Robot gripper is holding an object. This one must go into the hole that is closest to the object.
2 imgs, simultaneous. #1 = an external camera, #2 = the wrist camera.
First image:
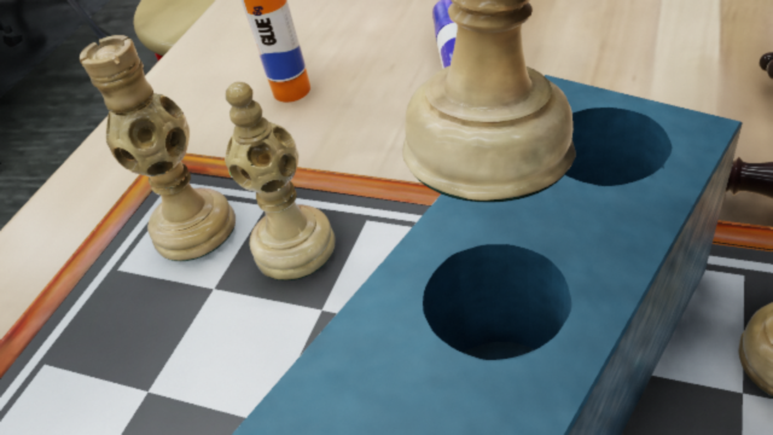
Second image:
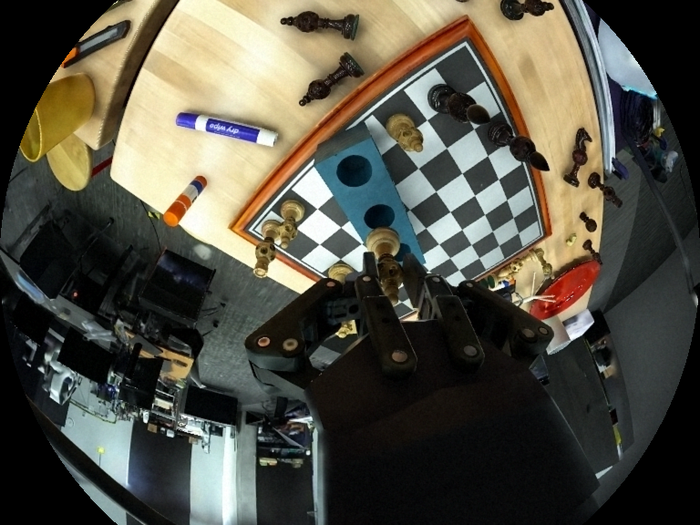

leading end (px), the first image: [487, 153]
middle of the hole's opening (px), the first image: [495, 297]
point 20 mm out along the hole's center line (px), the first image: [490, 229]
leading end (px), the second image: [382, 240]
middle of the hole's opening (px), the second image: [379, 217]
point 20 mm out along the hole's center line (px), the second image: [382, 230]
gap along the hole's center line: 35.5 mm
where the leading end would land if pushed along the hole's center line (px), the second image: [377, 215]
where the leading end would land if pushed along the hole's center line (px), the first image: [496, 285]
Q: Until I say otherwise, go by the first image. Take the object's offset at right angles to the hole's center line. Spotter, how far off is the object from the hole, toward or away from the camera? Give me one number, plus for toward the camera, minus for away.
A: -3.0 mm
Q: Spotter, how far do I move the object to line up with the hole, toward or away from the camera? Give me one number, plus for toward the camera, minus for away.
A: +3.0 mm
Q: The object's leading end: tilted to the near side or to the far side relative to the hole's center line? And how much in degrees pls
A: 6.0° to the near side
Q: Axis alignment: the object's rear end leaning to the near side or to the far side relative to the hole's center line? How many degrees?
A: 6.0° to the far side
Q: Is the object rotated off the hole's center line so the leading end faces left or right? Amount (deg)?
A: 4.7° left
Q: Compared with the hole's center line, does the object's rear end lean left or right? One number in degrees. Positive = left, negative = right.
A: -4.7
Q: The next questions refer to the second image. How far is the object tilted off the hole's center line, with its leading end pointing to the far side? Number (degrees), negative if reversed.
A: 7.5
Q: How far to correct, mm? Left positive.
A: -1.9 mm
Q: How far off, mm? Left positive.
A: 1.9 mm
